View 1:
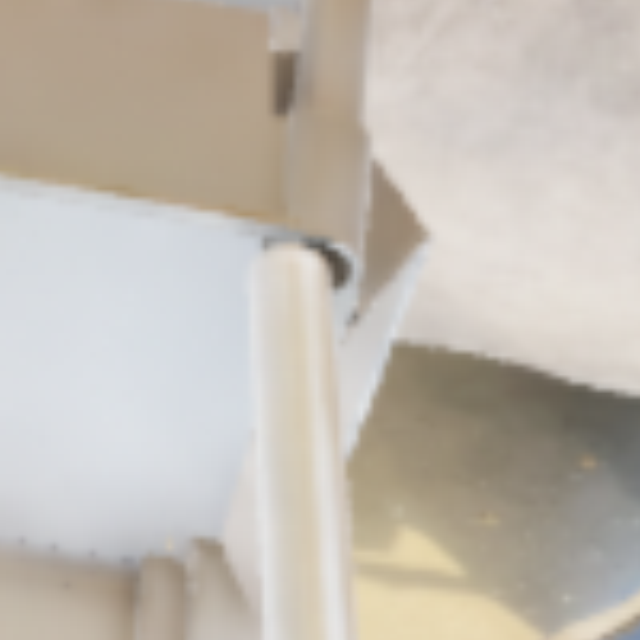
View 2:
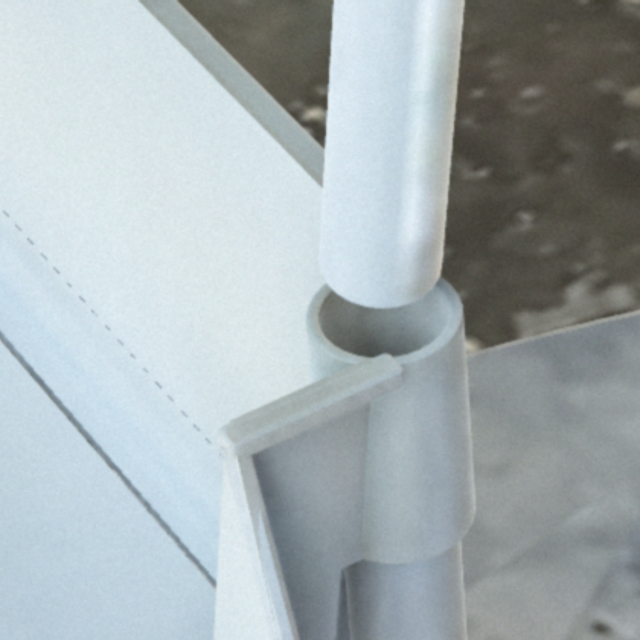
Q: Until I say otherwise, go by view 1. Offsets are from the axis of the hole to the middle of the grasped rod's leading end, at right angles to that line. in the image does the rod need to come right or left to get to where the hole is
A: right
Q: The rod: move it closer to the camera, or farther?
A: Farther
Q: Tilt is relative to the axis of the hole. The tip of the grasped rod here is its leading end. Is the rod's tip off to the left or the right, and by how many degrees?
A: The left, 9°
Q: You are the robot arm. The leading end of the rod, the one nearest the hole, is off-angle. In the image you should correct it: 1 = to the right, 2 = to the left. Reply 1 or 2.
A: 1
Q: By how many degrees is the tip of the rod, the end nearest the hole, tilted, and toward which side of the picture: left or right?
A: 9° to the left
